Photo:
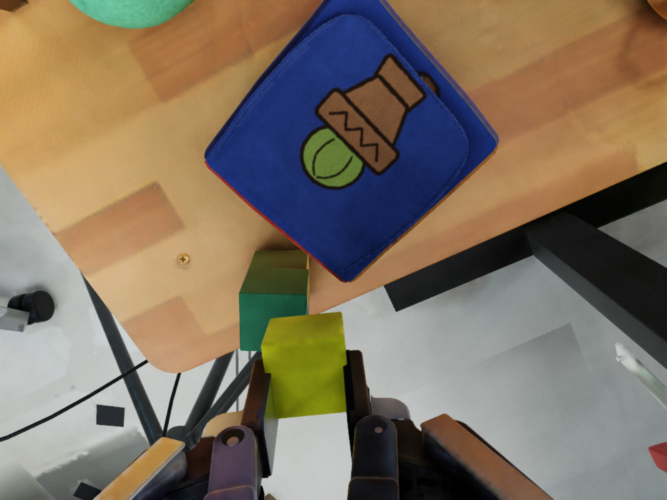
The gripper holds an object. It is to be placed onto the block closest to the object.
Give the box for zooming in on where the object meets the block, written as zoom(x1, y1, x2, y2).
zoom(180, 190, 450, 460)
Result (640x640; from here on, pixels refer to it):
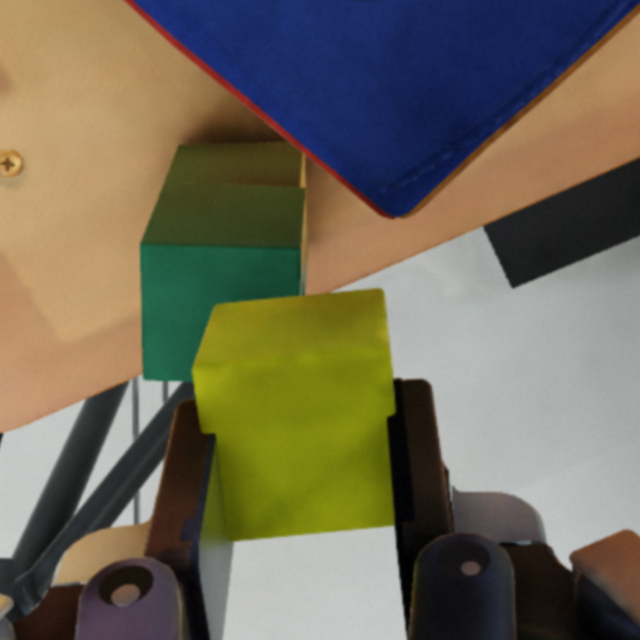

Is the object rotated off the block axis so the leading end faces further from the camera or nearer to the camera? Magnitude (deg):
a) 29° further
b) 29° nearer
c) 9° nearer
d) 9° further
d

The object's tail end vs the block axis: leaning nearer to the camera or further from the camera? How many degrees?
9° nearer

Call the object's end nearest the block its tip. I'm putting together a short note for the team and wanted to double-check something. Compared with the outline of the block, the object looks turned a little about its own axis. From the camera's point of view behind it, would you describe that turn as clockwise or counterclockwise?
Counterclockwise
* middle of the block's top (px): [220, 316]
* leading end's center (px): [308, 374]
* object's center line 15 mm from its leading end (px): [305, 413]
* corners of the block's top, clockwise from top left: [138, 242], [302, 248], [296, 387], [141, 381]
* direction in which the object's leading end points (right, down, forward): [-0.02, -0.21, 0.98]
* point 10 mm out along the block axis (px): [214, 345]
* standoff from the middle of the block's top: 17.2 mm
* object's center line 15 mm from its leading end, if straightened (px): [305, 426]
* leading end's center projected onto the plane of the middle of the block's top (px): [311, 323]
